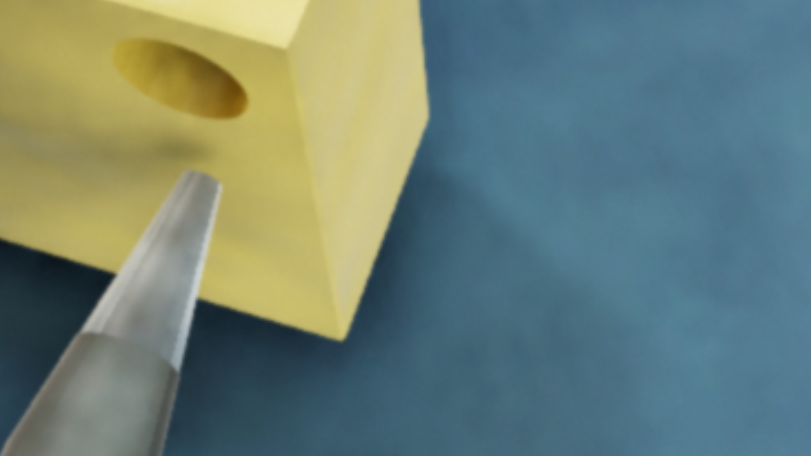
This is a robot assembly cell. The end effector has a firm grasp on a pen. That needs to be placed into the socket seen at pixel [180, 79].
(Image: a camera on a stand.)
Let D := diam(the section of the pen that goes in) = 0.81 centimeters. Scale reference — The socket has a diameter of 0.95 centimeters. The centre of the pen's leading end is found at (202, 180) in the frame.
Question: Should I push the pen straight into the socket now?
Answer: No. Move the pen 4.0 mm to the left and 8.0 mm toward the viewer. Then push it straight in.
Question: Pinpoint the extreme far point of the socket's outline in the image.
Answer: (168, 107)
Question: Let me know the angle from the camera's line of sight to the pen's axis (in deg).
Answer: 70 degrees
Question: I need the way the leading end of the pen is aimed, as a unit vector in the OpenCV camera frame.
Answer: [0.30, -0.80, 0.51]
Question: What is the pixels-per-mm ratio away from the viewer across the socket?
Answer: 6.4
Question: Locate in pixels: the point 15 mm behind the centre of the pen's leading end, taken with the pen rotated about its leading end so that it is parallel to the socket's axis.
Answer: (114, 383)
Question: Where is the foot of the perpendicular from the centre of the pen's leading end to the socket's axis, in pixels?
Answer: (165, 112)
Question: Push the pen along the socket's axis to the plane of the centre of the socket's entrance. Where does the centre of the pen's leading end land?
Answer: (216, 148)
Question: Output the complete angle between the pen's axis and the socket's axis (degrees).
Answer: 2 degrees
